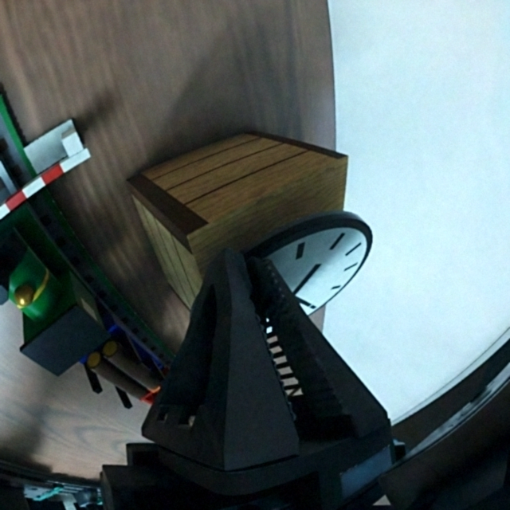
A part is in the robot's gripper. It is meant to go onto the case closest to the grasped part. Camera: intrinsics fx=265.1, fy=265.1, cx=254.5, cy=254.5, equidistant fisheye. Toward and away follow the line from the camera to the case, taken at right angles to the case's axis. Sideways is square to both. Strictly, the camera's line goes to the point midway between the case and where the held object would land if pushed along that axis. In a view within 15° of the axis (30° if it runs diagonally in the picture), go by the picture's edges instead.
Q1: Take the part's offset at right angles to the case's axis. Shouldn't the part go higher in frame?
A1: Yes

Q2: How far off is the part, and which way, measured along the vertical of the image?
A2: 14.4 mm toward the bottom

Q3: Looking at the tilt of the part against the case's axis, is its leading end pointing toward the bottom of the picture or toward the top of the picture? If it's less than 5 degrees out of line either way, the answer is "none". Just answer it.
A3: up

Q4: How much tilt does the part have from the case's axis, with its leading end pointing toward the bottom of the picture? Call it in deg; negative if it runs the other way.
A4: -20

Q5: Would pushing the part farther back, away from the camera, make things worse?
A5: No

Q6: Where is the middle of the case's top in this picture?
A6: [289, 265]

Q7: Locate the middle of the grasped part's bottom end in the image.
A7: [286, 288]

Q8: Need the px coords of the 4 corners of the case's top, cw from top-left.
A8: [186, 235], [349, 154], [334, 278], [232, 362]

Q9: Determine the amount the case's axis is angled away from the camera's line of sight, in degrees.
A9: 60

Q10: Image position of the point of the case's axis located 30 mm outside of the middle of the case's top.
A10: [318, 285]

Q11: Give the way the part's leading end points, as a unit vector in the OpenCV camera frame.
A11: [-0.44, -0.73, 0.53]

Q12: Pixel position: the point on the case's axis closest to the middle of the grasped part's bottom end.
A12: [311, 280]

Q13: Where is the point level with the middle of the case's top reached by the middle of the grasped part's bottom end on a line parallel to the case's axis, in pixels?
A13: [263, 270]
